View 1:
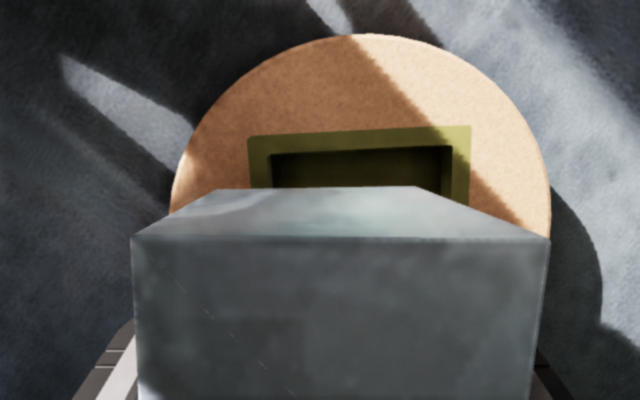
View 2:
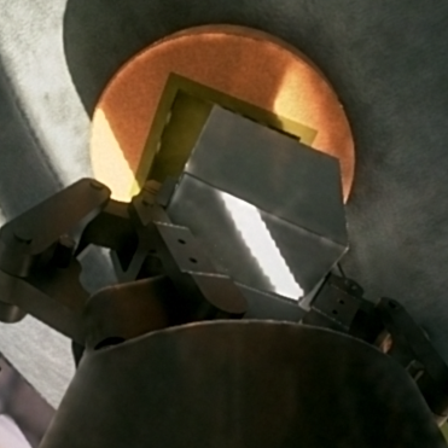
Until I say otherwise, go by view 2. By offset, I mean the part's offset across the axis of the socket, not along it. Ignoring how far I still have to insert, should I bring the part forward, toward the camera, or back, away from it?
I should bring it back.
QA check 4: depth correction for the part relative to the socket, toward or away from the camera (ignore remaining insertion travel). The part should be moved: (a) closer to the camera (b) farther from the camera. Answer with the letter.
b
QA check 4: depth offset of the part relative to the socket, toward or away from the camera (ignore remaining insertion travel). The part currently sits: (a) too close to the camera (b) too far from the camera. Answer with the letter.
a
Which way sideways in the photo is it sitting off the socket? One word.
right
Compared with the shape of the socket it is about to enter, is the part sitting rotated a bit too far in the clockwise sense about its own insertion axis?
Yes
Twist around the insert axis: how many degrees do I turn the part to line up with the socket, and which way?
2.1°, counterclockwise
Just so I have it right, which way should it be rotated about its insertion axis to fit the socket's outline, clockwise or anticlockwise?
Anticlockwise
